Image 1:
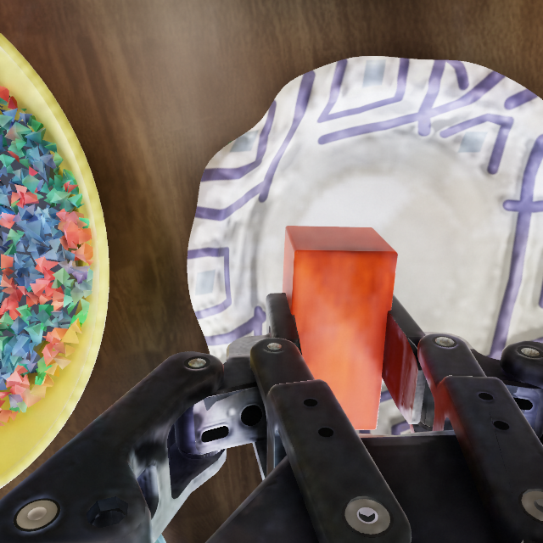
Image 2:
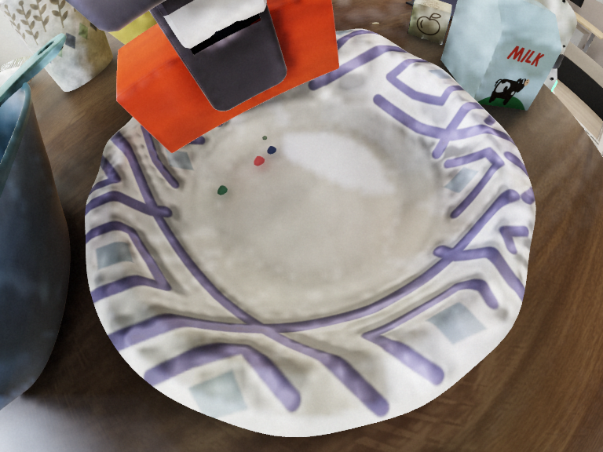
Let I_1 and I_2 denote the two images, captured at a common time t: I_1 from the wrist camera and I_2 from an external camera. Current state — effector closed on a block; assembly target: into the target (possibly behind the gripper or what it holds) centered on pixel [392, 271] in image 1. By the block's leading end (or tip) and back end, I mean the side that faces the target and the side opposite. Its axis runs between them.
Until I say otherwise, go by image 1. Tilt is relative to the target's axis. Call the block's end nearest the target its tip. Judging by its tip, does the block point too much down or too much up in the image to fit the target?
up

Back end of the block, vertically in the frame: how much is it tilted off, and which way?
11.1°, down

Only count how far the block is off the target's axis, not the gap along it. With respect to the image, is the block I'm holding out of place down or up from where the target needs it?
down

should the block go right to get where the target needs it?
yes

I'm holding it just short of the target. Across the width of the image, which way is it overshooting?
To the left.

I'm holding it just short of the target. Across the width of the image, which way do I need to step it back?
To the right.

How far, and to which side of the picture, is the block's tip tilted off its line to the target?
5.1° to the left

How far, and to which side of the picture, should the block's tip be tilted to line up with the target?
5.1° to the right

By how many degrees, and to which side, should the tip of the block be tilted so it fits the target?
5.1° to the right
